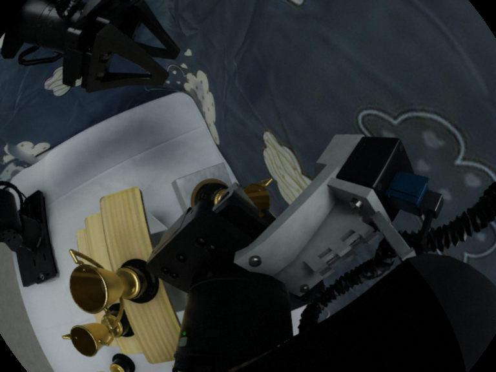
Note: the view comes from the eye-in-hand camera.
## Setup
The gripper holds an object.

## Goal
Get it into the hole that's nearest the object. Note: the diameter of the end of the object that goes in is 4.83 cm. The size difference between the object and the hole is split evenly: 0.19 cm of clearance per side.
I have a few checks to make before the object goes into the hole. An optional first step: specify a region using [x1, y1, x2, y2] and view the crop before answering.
[170, 150, 300, 280]
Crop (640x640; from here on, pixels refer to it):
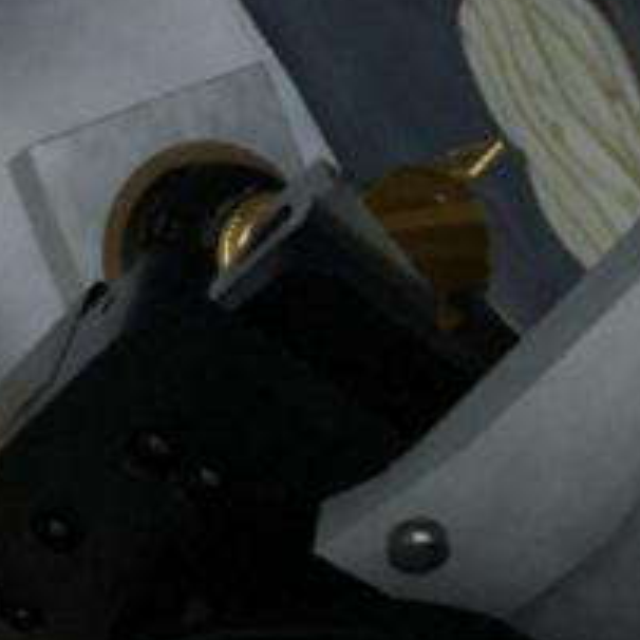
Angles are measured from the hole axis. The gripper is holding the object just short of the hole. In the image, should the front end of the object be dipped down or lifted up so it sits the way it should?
down
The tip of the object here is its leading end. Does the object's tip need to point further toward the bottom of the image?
Yes
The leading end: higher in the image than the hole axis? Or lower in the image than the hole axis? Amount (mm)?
0.3 mm lower
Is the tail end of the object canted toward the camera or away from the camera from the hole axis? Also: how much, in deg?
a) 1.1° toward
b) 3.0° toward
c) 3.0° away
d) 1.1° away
b
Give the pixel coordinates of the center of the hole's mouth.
(213, 255)
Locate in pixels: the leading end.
(229, 254)
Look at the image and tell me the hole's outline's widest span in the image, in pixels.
192
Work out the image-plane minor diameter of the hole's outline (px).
176
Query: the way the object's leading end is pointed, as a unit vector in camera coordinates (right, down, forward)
[-0.49, 0.07, 0.87]
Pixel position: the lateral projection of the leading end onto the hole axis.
(229, 253)
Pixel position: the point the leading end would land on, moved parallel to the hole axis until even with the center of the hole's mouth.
(213, 256)
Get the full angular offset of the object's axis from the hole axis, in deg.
4.2
